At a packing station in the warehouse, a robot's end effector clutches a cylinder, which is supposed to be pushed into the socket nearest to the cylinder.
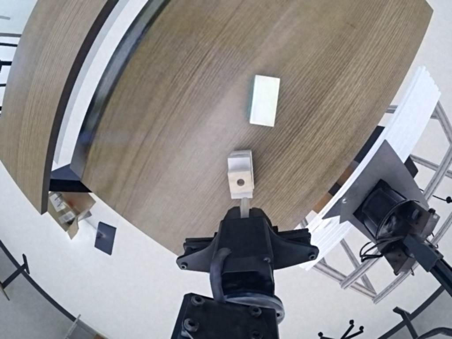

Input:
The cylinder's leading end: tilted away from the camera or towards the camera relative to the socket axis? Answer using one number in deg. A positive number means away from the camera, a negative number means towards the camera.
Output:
-7

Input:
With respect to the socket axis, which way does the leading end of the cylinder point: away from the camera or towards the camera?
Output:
Towards

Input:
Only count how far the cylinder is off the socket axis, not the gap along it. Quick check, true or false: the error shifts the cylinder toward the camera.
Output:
False

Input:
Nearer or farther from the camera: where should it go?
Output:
nearer

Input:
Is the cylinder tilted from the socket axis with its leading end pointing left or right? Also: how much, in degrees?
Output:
Left, 2 degrees

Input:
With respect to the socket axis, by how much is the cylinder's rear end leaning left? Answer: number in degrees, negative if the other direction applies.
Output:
-2
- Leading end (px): (245, 200)
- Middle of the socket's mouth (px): (240, 182)
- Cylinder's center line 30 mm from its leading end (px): (245, 216)
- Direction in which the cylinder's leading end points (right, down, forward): [0.06, -0.41, 0.91]
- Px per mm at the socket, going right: 0.8
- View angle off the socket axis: 21 degrees
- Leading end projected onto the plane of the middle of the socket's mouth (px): (245, 186)
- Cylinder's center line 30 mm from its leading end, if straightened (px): (244, 213)
